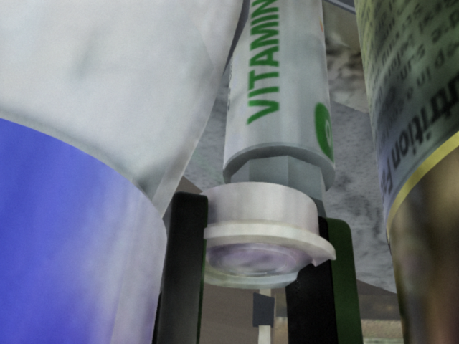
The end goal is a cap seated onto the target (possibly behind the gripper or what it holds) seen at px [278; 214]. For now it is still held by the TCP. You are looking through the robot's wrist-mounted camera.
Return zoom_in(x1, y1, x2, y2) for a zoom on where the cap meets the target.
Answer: zoom_in(100, 80, 350, 330)
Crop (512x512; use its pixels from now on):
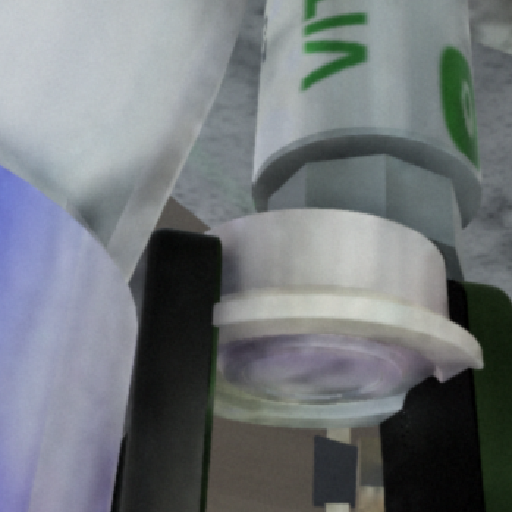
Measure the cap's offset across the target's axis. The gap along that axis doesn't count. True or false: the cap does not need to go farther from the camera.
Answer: False
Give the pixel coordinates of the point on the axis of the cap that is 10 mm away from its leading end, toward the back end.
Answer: [312, 353]
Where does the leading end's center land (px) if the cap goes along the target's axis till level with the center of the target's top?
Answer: [313, 244]
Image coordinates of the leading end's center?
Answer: [312, 267]
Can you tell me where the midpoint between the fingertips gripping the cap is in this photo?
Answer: [311, 286]
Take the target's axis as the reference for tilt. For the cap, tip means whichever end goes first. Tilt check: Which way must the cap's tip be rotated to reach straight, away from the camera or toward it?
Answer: The tip must be rotated 3° away from the camera.
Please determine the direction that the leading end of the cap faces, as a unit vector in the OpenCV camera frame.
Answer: [0.02, -0.87, 0.50]
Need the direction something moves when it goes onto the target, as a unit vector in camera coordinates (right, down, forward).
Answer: [0.05, -0.84, 0.55]
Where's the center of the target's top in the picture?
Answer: [365, 276]
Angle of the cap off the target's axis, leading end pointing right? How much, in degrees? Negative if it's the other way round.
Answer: -1
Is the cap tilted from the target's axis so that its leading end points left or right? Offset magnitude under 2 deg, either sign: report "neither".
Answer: neither
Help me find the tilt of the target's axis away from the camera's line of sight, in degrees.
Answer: 62 deg
